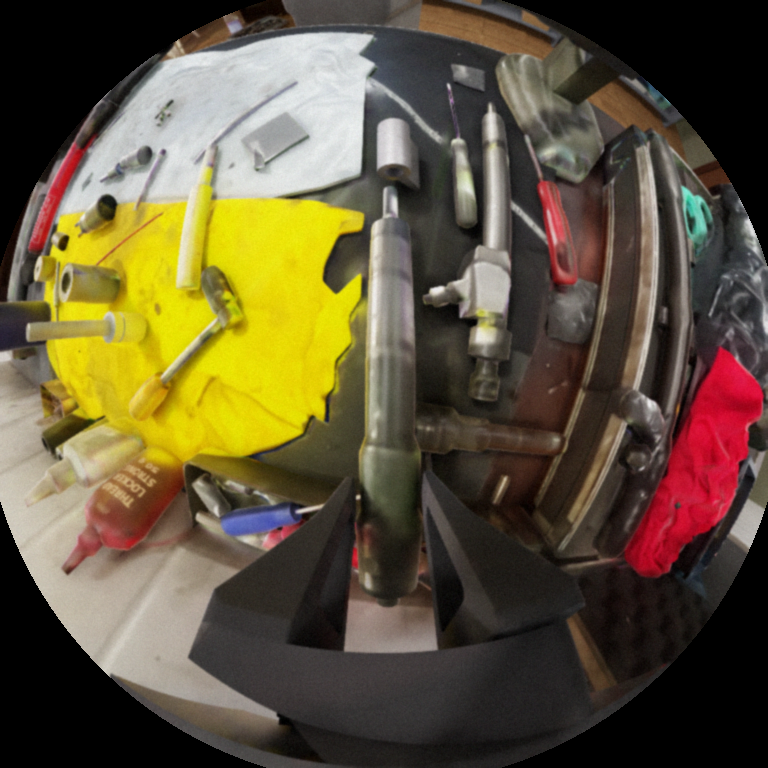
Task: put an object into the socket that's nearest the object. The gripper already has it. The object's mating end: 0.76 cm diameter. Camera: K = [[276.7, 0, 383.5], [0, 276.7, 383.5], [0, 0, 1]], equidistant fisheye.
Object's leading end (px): (390, 189)
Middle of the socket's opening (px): (394, 172)
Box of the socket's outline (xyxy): [384, 167, 403, 177]
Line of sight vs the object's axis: 45°
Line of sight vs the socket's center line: 57°
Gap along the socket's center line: 14 mm
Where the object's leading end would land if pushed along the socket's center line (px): (390, 169)
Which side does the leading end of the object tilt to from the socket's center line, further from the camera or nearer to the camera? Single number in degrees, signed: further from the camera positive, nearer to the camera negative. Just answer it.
+16
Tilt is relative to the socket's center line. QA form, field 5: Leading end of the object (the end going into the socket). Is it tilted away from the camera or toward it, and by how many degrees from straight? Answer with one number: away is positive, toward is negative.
16°
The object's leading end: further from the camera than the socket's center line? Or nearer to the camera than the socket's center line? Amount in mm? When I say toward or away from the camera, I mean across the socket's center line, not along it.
Nearer, 3 mm
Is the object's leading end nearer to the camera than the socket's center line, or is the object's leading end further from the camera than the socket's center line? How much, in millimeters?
Nearer, 3 mm
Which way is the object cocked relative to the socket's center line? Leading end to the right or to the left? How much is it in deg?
0°
